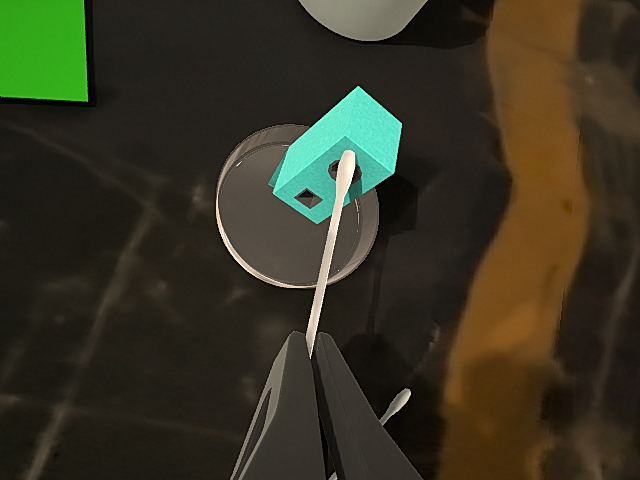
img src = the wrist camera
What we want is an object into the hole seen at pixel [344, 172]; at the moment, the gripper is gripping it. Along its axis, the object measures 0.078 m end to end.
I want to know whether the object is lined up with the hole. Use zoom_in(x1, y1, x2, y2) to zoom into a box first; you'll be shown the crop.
zoom_in(310, 120, 500, 310)
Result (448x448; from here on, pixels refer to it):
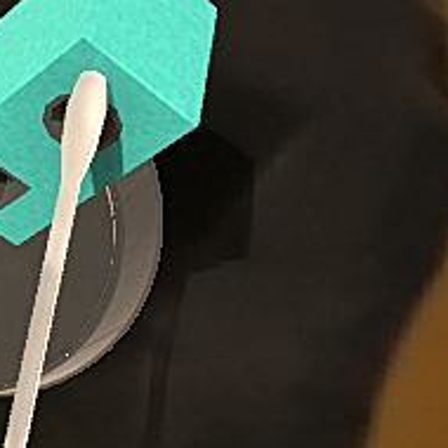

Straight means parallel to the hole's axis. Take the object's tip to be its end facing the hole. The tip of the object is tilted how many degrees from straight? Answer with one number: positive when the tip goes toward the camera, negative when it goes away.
+15.8°

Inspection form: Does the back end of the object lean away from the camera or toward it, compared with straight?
The back end leans 15.8° away from the camera.

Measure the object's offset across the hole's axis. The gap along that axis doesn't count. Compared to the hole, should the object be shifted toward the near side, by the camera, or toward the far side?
Toward the far side, 9.5 mm.

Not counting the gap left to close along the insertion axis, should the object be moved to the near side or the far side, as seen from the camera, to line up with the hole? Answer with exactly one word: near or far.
far
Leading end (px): (94, 70)
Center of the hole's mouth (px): (82, 123)
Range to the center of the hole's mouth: 15.9 cm
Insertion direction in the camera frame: [0.20, -0.77, 0.61]

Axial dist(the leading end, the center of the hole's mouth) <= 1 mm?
Yes
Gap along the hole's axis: 0.1 mm
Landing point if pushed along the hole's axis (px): (94, 70)
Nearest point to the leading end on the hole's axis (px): (82, 123)
